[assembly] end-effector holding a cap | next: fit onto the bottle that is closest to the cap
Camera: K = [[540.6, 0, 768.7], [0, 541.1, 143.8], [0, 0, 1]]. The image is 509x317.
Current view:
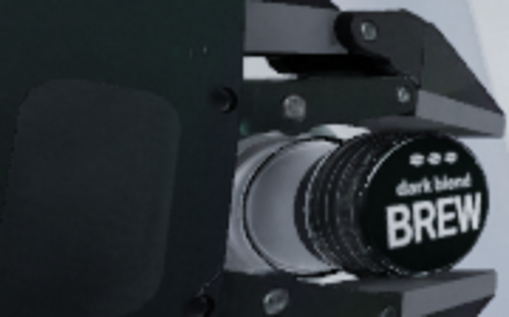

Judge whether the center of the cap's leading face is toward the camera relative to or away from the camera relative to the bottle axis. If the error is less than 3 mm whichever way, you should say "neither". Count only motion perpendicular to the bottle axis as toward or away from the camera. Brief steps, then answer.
Leading end at (382, 203), bottle at (361, 205)
Gap along the axis ≈ 9.8 mm
Pushed straight on, it lands at (353, 203)
Its miss has a component of 8.0 px toward the camera
Scale that way ≈ 3.67 px/mm
Offset = 8.0 / 3.67 = 2.2 mm
Answer: neither
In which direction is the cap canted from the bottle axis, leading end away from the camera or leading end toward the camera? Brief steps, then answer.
Leading end at (382, 203)
10 mm back along its center line: (411, 203)
If it were straight, that would be at (413, 202)
The difference has a component of 2.0 px toward the camera
At about 3.46 px/mm, that's 2.0 / 3.46 = 0.6 mm
Its back end leans asin(0.6 / 10) = 3° that way, so its leading end points away from the camera
Answer: Away
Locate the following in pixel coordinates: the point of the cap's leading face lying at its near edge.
(300, 204)
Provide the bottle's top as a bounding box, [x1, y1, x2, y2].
[293, 143, 416, 268]
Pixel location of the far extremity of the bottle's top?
(416, 204)
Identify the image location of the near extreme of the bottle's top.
(292, 207)
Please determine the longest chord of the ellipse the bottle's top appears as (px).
129 px
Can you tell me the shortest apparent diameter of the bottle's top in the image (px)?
119 px
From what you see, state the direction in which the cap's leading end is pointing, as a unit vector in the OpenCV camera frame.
[-0.95, 0.04, 0.31]
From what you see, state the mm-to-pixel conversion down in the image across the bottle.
3.7
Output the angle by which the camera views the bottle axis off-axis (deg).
38 degrees
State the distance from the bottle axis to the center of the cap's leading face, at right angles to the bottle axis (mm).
2.2 mm
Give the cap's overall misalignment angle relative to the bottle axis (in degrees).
3 degrees
